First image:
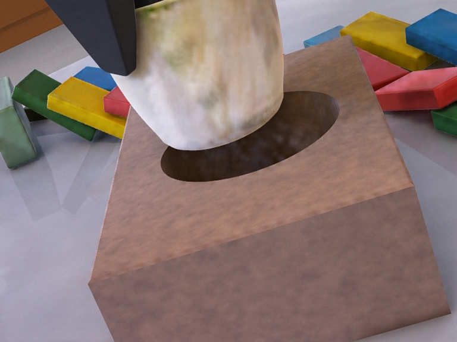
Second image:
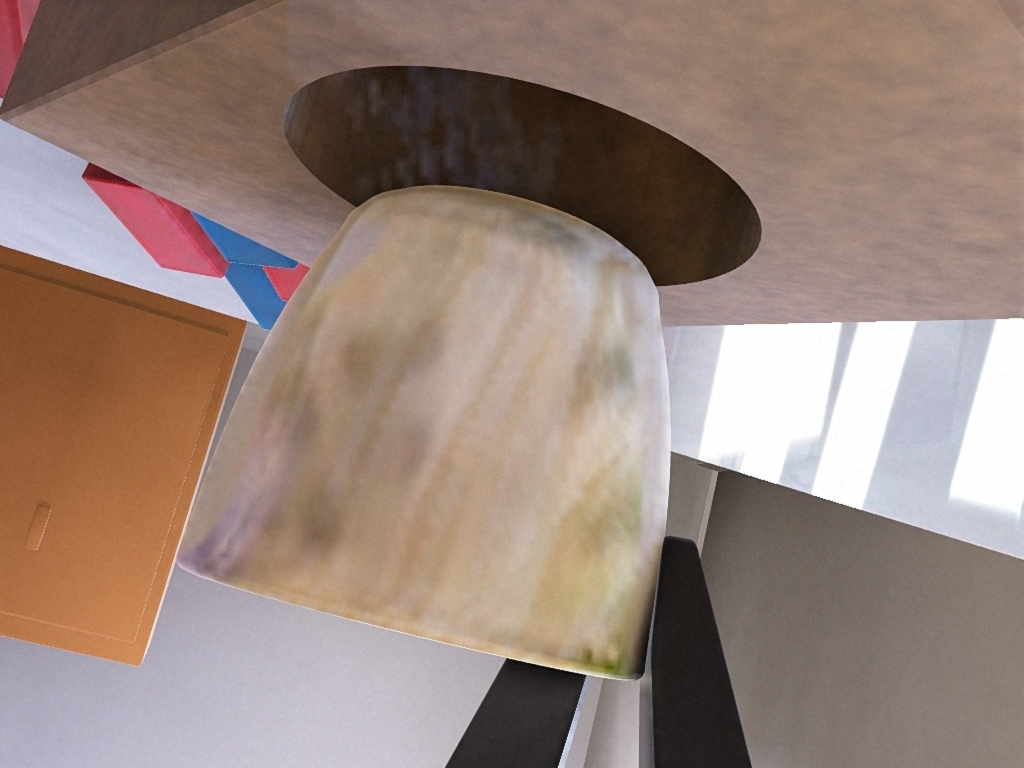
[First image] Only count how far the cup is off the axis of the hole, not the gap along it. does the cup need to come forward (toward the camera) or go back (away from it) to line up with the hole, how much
forward, 8.7 mm

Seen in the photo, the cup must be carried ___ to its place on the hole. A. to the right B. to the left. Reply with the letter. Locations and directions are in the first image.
A

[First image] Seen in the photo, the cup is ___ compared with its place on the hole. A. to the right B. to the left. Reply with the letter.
B

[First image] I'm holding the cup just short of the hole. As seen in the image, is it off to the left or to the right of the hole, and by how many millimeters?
To the left, 5.9 mm
